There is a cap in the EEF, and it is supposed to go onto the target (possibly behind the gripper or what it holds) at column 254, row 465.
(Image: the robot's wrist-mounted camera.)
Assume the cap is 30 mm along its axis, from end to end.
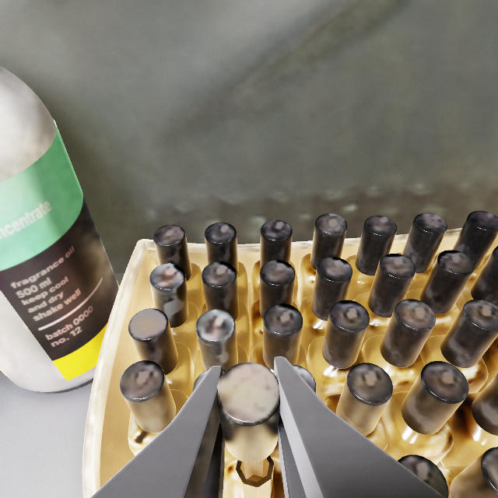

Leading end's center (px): (251, 434)
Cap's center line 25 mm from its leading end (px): (248, 398)
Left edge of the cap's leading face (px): (223, 435)
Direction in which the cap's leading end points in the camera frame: [0.03, 0.69, 0.72]
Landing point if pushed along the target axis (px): (251, 450)
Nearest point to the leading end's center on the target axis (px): (254, 450)
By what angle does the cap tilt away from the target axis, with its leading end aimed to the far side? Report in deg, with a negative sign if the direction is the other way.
+1
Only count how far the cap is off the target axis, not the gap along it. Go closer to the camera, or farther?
Closer.
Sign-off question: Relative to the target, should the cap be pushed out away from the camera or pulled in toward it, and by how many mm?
In toward the camera, 4 mm
